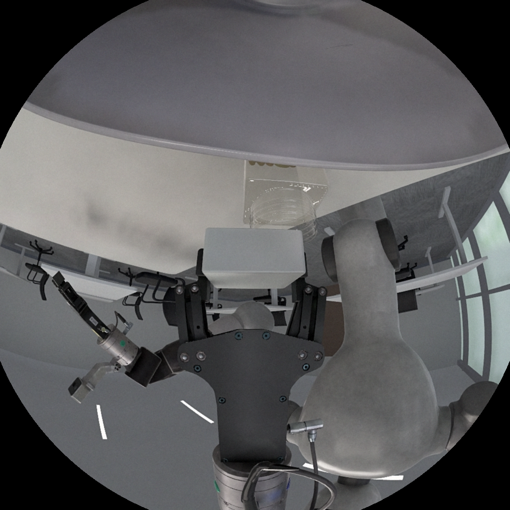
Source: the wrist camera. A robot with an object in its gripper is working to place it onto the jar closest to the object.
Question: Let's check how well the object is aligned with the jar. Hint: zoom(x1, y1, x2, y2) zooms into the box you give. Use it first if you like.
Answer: zoom(140, 130, 370, 360)
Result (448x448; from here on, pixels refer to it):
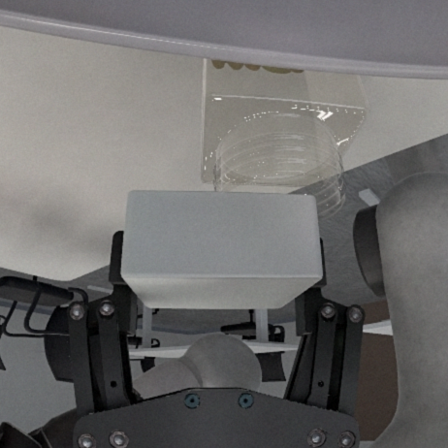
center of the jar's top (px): [281, 206]
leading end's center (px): [217, 226]
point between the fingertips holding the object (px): [218, 251]
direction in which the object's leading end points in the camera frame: [-0.01, -0.95, 0.32]
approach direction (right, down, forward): [-0.01, -0.94, 0.35]
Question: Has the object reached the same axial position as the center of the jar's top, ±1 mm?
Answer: no
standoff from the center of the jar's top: 4.0 mm
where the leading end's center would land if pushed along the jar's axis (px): [217, 216]
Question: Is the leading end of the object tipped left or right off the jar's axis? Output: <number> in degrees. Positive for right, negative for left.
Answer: 0.4
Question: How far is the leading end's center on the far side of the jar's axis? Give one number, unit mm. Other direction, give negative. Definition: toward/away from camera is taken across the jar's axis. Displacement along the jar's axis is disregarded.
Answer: 6.6
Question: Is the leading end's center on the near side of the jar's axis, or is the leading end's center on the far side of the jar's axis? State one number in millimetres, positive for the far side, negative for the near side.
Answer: 6.6
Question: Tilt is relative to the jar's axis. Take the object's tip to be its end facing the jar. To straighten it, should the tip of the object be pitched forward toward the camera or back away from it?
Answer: The tip should be pitched back away from the camera.
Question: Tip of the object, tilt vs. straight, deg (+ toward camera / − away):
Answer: 1.7°
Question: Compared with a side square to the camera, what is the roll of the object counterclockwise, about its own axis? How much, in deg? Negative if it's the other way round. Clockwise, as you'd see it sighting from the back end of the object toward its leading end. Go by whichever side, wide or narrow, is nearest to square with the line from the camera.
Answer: -3.3
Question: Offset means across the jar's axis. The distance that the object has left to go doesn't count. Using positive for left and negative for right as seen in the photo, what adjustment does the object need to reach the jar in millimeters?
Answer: -23.0 mm
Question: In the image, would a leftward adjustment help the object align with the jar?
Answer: No
